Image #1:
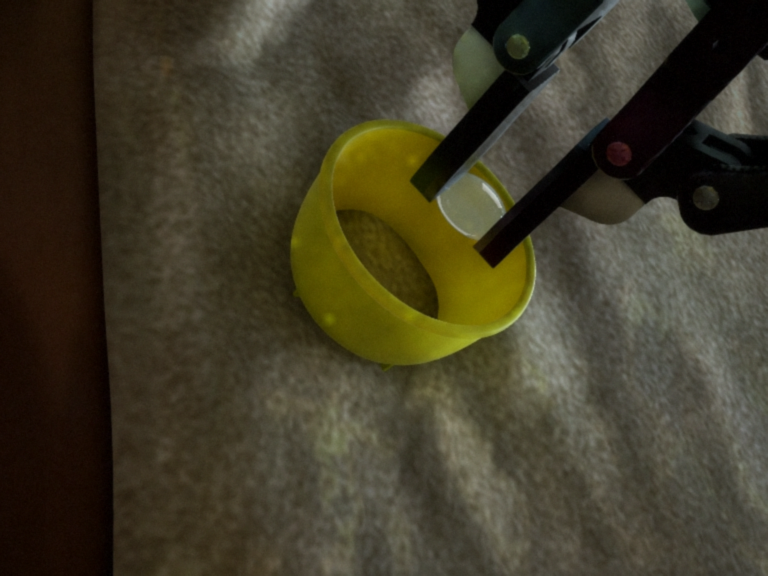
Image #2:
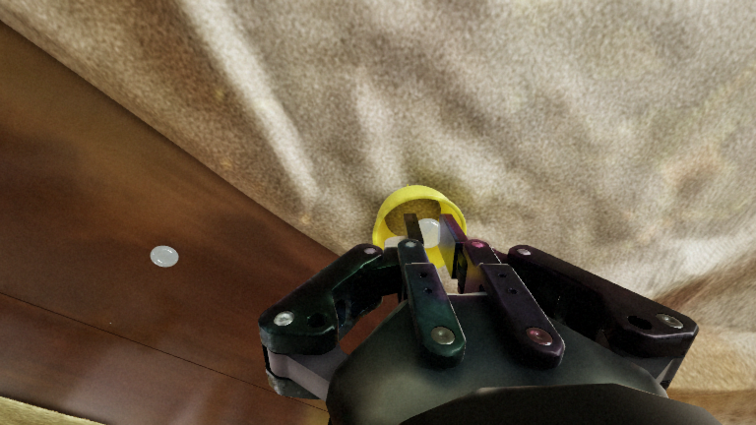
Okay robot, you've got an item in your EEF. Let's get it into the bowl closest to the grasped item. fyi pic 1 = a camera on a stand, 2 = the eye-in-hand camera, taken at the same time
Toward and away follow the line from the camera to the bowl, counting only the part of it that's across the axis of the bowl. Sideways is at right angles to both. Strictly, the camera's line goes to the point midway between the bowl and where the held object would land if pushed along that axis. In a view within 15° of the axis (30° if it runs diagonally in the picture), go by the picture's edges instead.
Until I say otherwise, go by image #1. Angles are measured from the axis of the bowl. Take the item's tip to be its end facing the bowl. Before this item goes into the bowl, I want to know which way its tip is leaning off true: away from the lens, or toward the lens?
Toward the lens
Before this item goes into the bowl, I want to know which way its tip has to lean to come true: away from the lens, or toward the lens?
Away from the lens
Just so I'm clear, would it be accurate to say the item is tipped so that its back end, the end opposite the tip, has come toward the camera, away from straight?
No
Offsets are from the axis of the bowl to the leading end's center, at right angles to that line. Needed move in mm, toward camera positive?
6.2 mm
